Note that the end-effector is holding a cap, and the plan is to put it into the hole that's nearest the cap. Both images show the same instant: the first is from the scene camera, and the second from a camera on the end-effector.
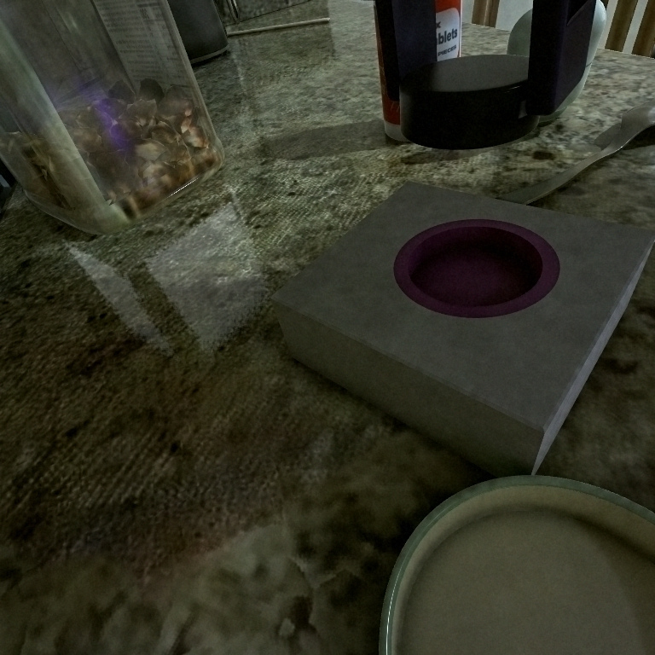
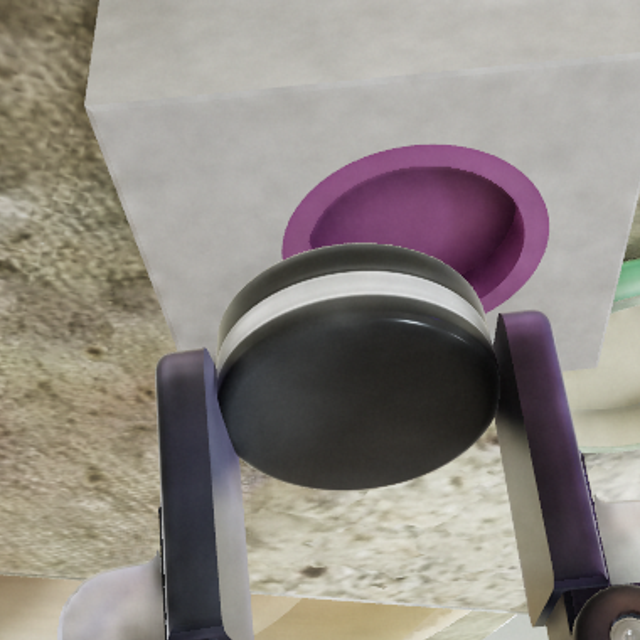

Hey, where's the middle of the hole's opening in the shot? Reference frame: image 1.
[472, 262]
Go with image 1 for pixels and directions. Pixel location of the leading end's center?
[466, 124]
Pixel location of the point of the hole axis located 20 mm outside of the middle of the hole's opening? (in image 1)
[475, 208]
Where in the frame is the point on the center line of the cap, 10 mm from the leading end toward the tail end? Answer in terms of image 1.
[469, 88]
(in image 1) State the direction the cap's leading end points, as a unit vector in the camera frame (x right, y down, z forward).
[0.14, 0.72, 0.68]
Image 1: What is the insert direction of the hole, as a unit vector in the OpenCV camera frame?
[0.19, 0.69, 0.70]
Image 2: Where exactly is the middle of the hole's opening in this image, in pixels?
[417, 250]
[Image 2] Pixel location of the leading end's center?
[353, 341]
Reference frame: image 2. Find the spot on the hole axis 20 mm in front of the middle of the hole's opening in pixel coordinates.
[431, 332]
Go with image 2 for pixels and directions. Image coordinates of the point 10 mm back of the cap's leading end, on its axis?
[359, 393]
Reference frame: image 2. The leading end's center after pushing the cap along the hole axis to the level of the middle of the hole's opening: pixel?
[335, 182]
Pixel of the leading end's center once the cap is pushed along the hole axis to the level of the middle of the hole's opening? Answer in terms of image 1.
[462, 223]
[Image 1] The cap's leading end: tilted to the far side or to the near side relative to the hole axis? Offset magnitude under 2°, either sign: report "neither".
Near side
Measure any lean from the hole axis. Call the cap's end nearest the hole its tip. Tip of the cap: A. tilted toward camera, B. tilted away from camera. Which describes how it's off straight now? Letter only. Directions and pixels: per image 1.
A
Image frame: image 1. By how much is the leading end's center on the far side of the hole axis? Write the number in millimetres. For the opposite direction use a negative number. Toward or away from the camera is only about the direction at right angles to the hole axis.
23
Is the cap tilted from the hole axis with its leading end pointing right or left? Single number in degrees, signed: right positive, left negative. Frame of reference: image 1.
-2
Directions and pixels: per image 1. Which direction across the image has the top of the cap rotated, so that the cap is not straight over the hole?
Right
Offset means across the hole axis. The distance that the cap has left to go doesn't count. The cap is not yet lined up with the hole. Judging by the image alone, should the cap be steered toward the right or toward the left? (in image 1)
Toward the right
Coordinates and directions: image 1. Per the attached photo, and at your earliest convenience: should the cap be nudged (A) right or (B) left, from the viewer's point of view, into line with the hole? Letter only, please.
A
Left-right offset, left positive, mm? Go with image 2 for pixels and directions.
13 mm
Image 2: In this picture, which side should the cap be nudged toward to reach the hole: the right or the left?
It should be nudged toward the right.
